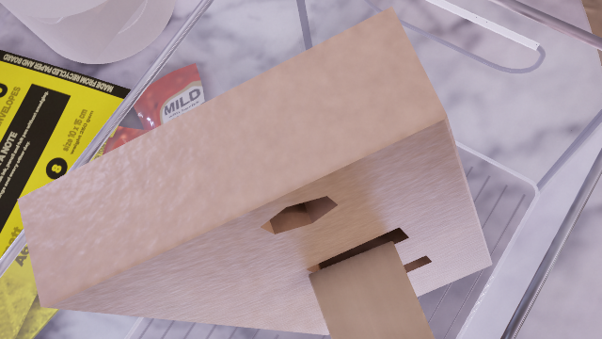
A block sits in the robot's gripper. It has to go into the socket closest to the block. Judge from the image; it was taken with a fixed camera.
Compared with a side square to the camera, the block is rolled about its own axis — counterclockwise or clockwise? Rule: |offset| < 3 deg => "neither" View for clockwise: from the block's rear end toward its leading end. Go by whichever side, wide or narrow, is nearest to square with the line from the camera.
neither
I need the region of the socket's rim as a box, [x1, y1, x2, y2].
[305, 227, 409, 276]
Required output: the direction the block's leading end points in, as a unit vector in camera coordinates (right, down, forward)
[-0.34, -0.87, 0.36]
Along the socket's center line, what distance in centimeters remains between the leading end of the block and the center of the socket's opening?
0.09 cm
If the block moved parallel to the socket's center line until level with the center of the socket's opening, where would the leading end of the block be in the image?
[351, 259]
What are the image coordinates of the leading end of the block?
[352, 262]
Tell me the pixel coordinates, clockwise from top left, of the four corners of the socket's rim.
[305, 269], [399, 227], [409, 237], [322, 276]
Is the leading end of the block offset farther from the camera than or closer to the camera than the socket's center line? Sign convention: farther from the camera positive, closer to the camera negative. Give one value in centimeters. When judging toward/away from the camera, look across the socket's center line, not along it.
0.41
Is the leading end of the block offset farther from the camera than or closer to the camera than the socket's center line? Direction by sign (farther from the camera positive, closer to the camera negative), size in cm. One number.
0.41
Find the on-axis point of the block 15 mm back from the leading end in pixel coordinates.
[372, 312]
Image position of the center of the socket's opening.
[359, 253]
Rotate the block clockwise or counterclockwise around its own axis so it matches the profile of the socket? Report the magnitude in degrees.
8 deg counterclockwise
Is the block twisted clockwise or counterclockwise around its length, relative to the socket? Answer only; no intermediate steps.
clockwise
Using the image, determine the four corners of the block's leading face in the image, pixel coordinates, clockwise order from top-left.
[307, 274], [392, 240], [394, 251], [315, 283]
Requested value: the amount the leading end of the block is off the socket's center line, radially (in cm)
0.49
